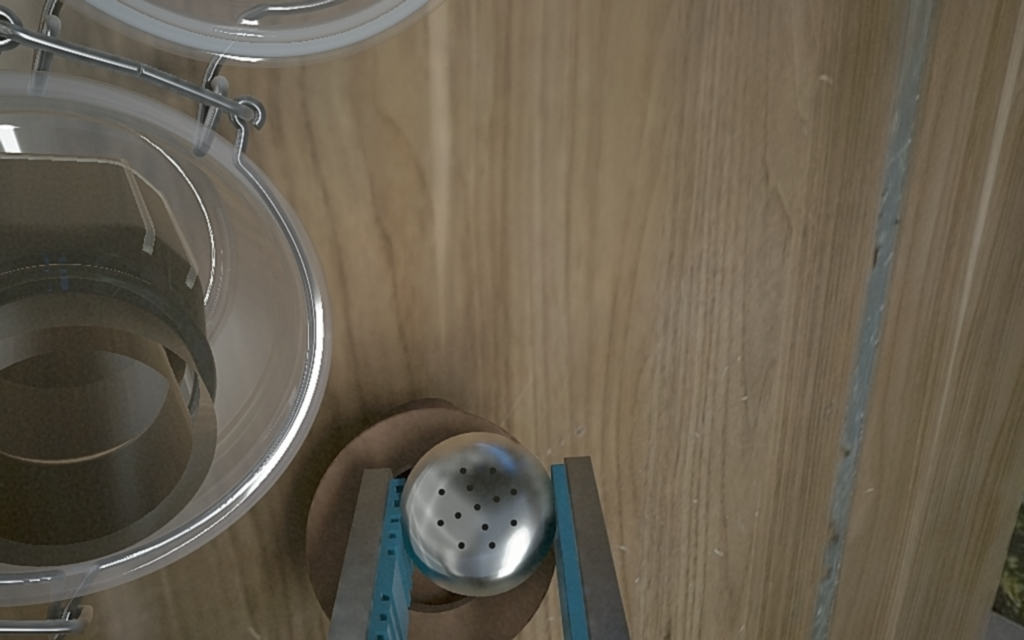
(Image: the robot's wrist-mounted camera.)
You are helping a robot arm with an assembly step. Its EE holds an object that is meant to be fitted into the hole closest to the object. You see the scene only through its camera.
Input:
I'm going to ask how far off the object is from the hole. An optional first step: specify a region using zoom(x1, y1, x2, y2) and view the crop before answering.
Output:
zoom(250, 260, 630, 640)
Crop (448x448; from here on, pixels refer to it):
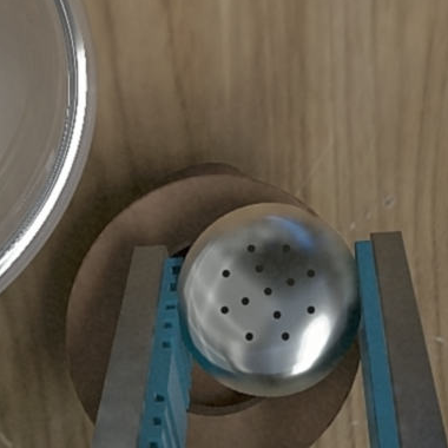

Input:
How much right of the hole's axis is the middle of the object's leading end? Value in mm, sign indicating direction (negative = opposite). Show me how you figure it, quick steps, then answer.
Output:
Leading end at [272, 304], hole at [215, 323]
Gap along the axis ≈ 7.9 mm
Pushed straight in, it lands at [272, 303]
Its miss has a component of 56.3 px right
Scale that way ≈ 4.9 px/mm
Offset = 56.3 / 4.9 = 11.5 mm
=> 11.5

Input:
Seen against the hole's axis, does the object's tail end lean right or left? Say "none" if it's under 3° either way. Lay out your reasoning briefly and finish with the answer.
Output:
Leading end at [272, 304]
20 mm back along its center line: [268, 291]
If it were straight, that would be at [272, 307]
The difference has a component of 4.4 px left
At about 5.78 px/mm, that's 4.4 / 5.78 = 0.8 mm
Its tail end leans asin(0.8 / 20) = 2° that way, so its leading end points right
=> none

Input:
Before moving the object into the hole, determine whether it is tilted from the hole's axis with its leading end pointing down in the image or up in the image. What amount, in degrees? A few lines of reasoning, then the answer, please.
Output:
Leading end at [272, 304]
20 mm back along its center line: [268, 291]
If it were straight, that would be at [272, 307]
The difference has a component of 15.6 px up in the image
At about 5.99 px/mm, that's 15.6 / 5.99 = 2.6 mm
Its tail end leans asin(2.6 / 20) = 7° that way, so its leading end points down in the image
=> 7° down

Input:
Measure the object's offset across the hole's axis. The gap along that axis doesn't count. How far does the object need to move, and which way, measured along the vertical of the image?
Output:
3.8 mm toward the bottom

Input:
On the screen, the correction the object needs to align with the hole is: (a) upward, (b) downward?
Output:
(b) downward

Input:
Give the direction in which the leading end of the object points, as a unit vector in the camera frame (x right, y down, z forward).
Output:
[0.00, 0.38, 0.93]

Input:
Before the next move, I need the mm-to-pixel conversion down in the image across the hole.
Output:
5.1

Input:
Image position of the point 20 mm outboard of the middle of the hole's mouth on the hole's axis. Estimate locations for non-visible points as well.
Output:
[208, 328]
